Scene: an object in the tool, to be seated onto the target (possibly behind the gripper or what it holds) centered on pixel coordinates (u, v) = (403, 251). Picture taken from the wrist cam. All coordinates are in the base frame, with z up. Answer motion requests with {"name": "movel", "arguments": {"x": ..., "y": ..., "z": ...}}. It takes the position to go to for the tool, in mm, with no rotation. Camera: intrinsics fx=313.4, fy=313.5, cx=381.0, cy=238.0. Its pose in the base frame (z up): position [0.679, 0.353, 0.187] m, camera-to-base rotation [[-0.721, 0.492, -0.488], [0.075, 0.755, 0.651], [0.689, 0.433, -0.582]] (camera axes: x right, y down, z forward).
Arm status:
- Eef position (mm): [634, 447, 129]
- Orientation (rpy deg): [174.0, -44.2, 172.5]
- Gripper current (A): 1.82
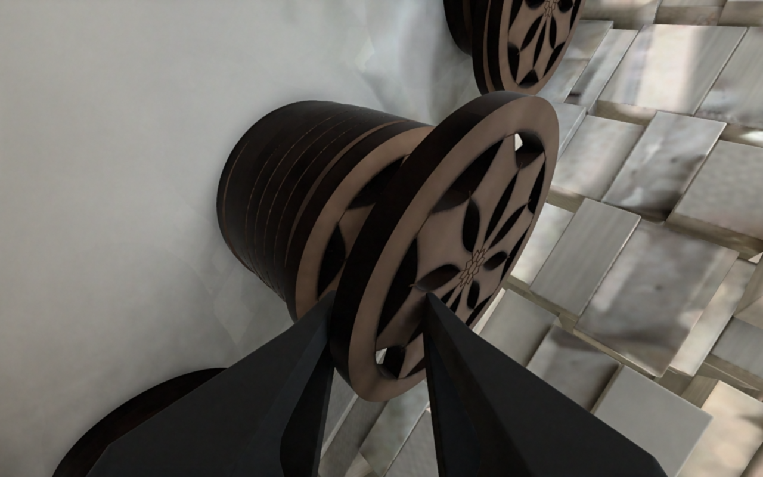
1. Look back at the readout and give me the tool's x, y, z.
[634, 447, 129]

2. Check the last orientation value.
[174.0, -44.2, 172.5]

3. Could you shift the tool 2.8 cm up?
{"name": "movel", "arguments": {"x": 634, "y": 447, "z": 157}}
